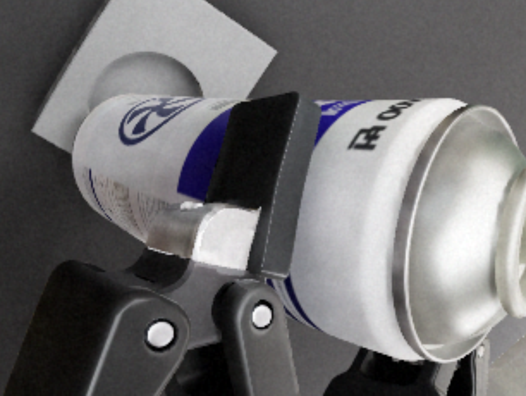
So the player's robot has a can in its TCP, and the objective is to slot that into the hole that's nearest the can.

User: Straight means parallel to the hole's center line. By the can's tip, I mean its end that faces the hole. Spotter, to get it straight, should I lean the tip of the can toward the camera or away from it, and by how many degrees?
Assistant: Toward the camera, 15°
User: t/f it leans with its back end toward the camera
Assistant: true
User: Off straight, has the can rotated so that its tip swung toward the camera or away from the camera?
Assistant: Away from the camera
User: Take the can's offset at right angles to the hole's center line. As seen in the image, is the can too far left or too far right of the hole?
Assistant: Too far left
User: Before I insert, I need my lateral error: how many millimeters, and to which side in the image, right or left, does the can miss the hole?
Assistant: 13 mm, left
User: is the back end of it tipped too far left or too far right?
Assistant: right
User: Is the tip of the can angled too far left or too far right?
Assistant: Too far left
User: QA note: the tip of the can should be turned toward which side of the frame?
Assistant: Right
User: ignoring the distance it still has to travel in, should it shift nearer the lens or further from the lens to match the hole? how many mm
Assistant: nearer the lens, 12 mm
